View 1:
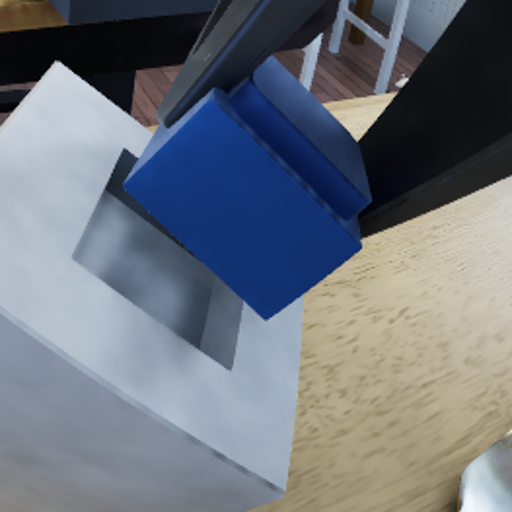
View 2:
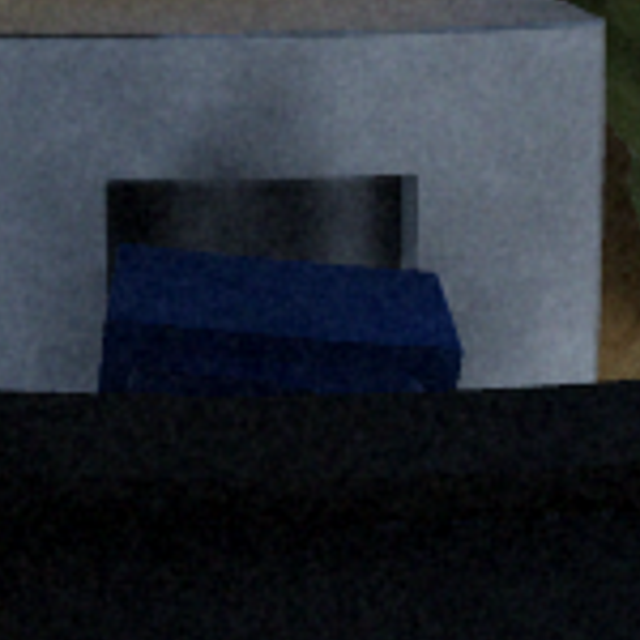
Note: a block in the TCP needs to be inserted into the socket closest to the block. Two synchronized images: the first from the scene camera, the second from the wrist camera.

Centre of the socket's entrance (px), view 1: (175, 251)
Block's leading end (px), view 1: (211, 210)
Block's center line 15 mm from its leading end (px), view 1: (274, 153)
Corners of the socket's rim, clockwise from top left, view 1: (123, 147), (251, 244), (231, 372), (70, 257)
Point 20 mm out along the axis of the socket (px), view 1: (255, 181)
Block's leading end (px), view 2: (261, 398)
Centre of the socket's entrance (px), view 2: (262, 326)
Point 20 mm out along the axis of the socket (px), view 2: (278, 390)
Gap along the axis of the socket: 0.75 cm
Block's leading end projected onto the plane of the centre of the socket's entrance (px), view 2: (255, 374)
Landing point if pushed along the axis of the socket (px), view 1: (183, 234)
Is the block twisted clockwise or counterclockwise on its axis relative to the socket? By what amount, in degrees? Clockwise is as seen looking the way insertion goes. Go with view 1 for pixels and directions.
7 degrees clockwise
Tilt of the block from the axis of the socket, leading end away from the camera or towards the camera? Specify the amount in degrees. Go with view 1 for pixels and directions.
6 degrees towards
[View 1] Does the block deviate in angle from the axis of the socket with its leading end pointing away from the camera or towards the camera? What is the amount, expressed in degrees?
6 degrees towards
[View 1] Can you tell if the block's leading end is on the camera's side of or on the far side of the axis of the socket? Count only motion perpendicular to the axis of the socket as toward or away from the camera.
Far side
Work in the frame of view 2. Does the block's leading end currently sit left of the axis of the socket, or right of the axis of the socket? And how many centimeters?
0.18 cm left
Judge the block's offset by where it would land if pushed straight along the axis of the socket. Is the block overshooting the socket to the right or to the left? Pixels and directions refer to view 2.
left
